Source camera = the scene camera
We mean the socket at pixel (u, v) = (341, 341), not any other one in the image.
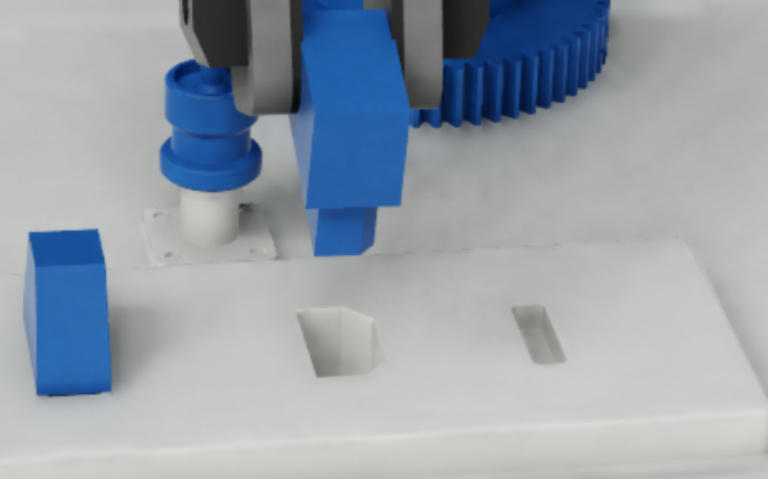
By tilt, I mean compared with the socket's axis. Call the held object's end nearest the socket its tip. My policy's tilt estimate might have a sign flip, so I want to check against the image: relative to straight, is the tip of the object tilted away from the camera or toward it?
The tip is tilted away from the camera.
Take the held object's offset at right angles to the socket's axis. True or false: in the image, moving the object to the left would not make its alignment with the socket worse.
False
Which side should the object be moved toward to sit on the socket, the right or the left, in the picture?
right
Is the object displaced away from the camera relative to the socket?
No
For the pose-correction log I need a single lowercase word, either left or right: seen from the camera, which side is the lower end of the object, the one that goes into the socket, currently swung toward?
left
